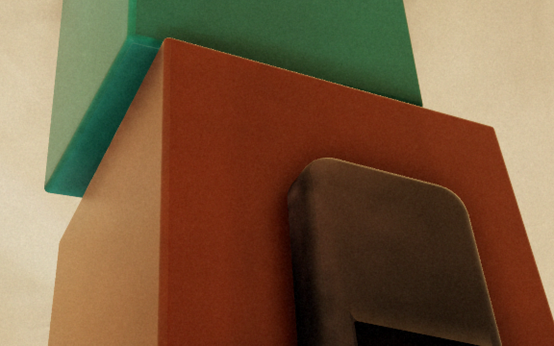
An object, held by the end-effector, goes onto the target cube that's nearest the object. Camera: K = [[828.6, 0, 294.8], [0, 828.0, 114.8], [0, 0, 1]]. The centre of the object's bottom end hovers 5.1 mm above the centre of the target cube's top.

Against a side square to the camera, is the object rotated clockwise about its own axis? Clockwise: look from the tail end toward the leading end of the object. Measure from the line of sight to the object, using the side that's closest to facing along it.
Yes

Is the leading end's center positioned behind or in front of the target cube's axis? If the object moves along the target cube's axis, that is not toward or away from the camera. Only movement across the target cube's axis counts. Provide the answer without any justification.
Behind

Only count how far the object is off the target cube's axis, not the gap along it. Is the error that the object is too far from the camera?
Yes

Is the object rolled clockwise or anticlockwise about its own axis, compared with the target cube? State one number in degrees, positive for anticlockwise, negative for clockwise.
0

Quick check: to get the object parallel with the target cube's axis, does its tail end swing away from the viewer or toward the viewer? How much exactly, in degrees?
Away, 7 degrees

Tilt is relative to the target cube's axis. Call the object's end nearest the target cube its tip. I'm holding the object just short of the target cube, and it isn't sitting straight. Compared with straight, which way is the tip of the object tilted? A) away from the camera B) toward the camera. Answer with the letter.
A

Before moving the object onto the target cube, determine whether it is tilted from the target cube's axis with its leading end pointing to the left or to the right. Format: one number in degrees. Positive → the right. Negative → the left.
-1

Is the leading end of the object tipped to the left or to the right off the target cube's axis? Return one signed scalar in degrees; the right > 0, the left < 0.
-1

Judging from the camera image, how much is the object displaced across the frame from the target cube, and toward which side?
6.1 mm toward the right

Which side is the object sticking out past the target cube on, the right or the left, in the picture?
right

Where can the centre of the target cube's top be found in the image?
[224, 153]

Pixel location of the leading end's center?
[265, 185]

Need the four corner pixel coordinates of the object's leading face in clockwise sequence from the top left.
[164, 33], [495, 124], [331, 285], [58, 240]

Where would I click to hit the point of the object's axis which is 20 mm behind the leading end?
[275, 305]

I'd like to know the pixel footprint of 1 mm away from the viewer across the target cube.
3.2

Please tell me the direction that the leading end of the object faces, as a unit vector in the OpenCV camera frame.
[-0.09, -0.77, 0.64]

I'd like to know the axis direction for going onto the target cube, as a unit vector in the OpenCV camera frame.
[-0.07, -0.84, 0.53]

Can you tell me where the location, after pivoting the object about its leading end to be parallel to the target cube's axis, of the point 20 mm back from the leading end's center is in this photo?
[272, 312]

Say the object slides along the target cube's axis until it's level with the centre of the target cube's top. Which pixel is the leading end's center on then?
[263, 156]

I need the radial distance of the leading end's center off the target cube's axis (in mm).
6.3 mm
